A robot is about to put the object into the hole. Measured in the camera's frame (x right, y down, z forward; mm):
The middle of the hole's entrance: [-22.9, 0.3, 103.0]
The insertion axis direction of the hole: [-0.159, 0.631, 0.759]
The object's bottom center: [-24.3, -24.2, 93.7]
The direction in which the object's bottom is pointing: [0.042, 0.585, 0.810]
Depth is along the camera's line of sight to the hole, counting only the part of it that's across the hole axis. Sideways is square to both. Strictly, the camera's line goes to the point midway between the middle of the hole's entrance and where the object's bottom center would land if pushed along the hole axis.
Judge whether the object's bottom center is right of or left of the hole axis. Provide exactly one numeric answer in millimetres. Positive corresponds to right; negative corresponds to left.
-2.6
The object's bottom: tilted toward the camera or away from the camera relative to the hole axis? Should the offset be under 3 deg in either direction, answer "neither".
neither
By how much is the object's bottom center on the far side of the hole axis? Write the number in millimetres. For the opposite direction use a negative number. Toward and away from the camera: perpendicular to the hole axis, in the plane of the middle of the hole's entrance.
13.6
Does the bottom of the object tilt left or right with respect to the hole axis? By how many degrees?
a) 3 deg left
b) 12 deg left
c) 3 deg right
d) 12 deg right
d
